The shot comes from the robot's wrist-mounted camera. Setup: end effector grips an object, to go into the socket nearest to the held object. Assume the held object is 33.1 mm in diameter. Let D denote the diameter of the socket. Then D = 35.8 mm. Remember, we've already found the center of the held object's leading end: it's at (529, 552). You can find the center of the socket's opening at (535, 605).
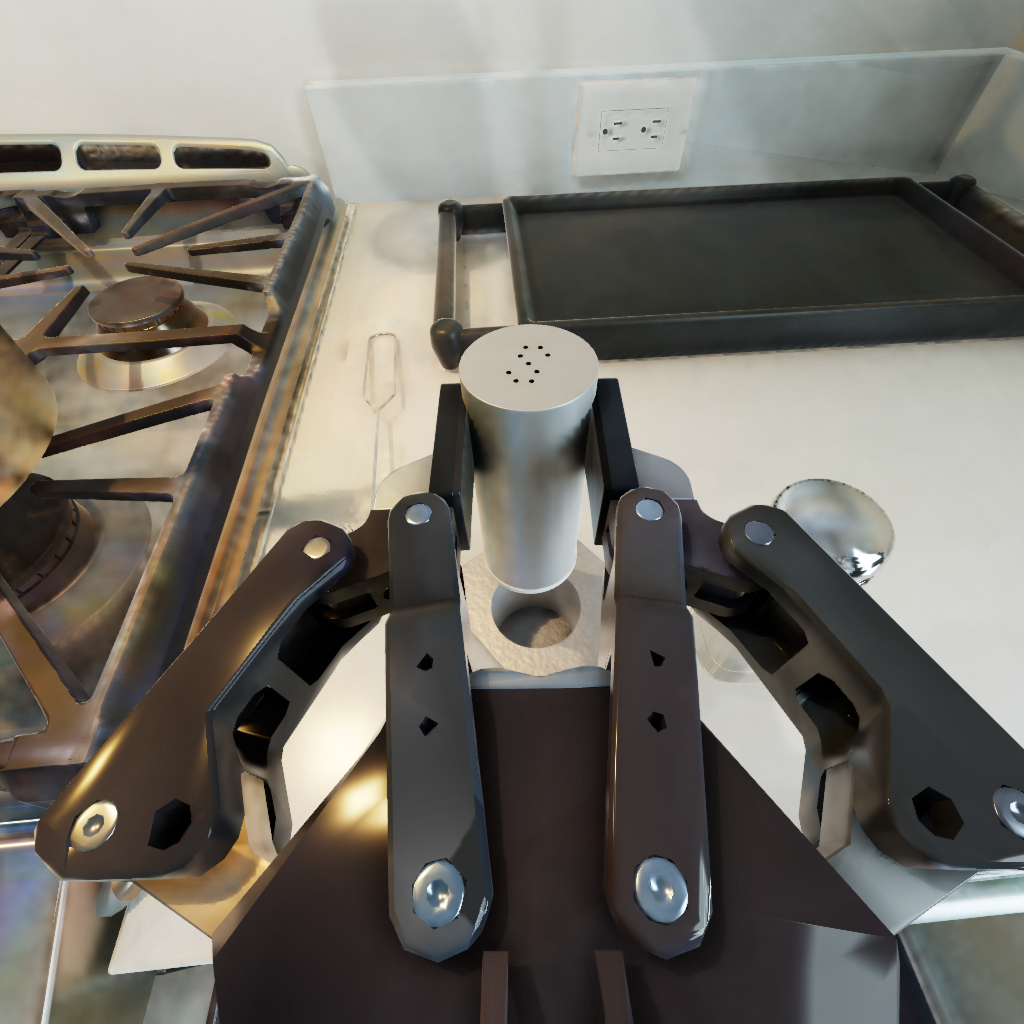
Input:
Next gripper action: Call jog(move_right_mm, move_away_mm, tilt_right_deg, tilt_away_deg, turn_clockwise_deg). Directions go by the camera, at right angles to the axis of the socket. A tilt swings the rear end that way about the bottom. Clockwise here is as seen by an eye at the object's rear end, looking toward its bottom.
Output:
jog(2.7, -4.9, 1, 0, 0)

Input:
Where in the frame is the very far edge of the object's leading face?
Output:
(531, 515)

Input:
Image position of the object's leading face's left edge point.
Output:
(483, 551)

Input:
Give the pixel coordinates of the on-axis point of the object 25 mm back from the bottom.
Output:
(529, 510)

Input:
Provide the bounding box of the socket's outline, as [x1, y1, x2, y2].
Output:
[491, 567, 580, 648]

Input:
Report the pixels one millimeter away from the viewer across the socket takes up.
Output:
2.3

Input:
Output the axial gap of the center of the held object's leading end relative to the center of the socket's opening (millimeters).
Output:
30.8

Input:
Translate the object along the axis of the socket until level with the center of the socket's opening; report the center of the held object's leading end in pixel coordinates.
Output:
(529, 594)

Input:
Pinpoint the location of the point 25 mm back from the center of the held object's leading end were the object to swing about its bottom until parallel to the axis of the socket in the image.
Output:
(530, 509)
